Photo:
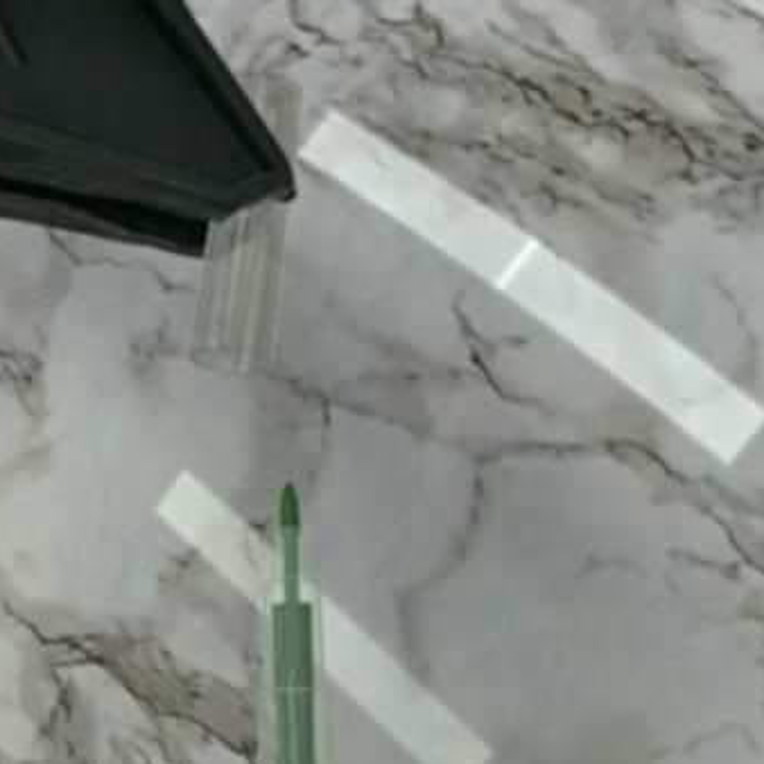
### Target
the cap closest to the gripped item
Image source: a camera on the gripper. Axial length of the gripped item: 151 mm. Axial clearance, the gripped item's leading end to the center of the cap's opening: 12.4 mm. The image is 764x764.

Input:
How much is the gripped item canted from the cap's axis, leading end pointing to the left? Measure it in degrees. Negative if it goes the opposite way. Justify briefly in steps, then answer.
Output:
Leading end at (288, 481)
30 mm back along its center line: (295, 712)
If it were straight, that would be at (263, 711)
The difference has a component of 32.0 px to the right
At about 7.79 px/mm, that's 32.0 / 7.79 = 4.1 mm
Its back end leans asin(4.1 / 30) = 8° that way, so its leading end points to the left
Answer: 8
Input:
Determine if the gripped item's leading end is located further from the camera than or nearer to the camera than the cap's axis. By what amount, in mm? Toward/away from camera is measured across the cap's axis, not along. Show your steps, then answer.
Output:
Leading end at (288, 481), cap at (229, 361)
Gap along the axis ≈ 12.4 mm
Pushed straight in, it lands at (299, 391)
Its miss has a component of 21.4 px further from the camera
Scale that way ≈ 2.39 px/mm
Offset = 21.4 / 2.39 = 9.0 mm
Answer: Further, 9.0 mm
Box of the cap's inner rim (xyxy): [195, 350, 263, 372]
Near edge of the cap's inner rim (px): (229, 350)
